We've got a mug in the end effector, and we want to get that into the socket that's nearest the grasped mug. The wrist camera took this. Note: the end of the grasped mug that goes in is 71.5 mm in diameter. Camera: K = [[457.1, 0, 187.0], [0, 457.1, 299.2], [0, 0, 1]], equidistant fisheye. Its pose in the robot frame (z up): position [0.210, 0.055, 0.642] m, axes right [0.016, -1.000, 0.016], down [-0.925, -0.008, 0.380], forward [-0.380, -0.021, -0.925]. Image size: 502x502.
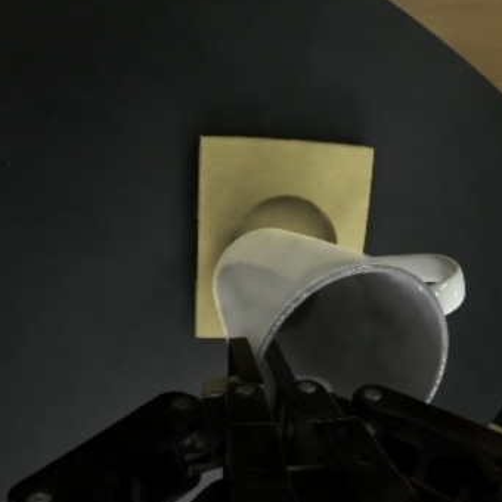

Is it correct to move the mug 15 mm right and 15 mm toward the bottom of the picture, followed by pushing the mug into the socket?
Not yet. That move goes the wrong way. Swing the mug's back end 5 degrees left and 4 degrees toward the bottom of the picture, pivoting on its leading end. Shift the mug 15 mm right and 15 mm toward the top of the picture. Then guide it straight in.
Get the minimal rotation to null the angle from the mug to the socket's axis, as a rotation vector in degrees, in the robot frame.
[-5, -5, 0]
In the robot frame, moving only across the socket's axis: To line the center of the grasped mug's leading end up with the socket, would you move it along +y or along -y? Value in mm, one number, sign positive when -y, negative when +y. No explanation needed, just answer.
14
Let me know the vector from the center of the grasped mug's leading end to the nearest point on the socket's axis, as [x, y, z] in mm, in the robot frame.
[15.2, -14.5, 0.0]
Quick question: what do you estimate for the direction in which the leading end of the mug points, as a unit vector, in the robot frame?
[-0.08, 0.09, -0.99]
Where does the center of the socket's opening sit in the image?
[284, 250]
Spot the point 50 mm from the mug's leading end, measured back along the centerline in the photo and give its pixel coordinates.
[292, 308]
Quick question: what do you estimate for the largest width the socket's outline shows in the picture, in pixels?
110 px
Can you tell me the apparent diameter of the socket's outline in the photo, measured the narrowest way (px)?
103 px
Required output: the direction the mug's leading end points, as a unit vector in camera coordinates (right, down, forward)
[-0.11, -0.31, 0.95]
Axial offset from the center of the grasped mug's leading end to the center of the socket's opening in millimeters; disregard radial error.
Hard to tell from this far: roughly 0 to 27 mm. A closer look would help.
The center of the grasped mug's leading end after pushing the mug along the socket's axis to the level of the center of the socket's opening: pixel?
[261, 272]
